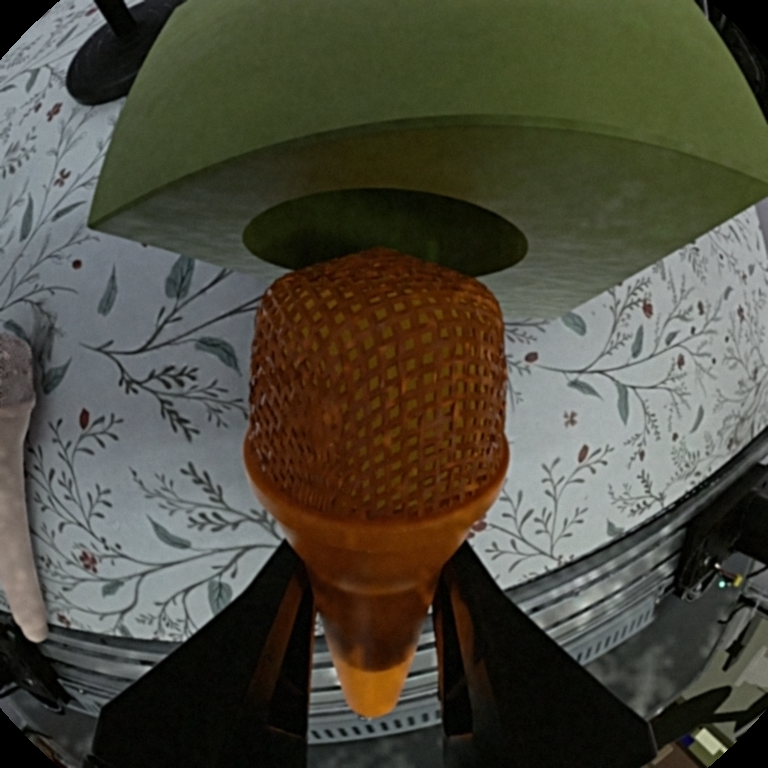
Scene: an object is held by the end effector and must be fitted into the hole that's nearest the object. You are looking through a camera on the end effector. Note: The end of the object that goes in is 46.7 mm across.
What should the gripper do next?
Tilt the object's back end 20° toward the viewer, pivoting on its leading end. Move the object 8.6 mm away from the viewer. Then slide it straight in.
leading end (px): (381, 246)
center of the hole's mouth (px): (384, 252)
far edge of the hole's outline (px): (383, 281)
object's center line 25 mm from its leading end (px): (377, 392)
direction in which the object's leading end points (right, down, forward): [0.03, -0.91, -0.42]
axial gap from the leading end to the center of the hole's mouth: 1.7 mm
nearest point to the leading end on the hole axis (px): (384, 261)
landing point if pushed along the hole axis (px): (381, 236)
